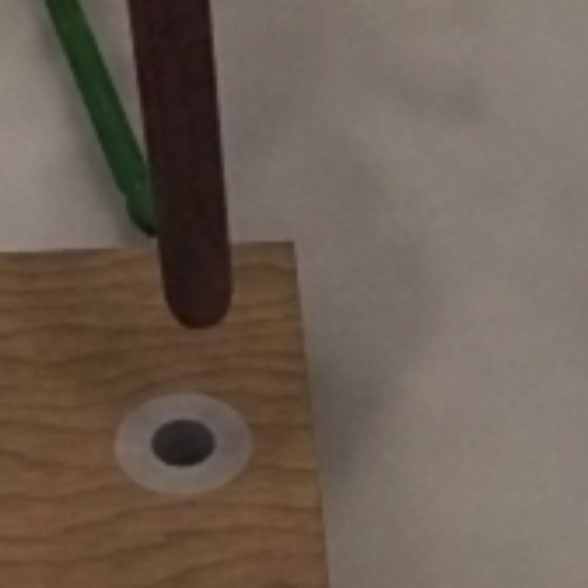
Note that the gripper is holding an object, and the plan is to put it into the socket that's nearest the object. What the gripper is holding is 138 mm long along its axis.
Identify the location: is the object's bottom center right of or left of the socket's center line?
right

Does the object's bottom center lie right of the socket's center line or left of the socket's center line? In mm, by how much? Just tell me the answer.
4 mm right

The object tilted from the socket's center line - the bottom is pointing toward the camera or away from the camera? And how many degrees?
4° toward

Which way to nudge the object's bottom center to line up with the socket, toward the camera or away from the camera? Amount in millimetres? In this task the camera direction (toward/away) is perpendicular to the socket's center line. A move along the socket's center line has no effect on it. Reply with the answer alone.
1 mm toward

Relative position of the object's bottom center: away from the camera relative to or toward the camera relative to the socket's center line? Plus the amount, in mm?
1 mm away
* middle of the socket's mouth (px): (183,442)
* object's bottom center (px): (200,312)
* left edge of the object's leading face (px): (171,315)
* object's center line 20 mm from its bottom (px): (189,199)
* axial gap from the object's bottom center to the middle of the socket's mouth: 28 mm
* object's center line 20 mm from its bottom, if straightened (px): (199,205)
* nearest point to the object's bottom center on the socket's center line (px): (179,316)
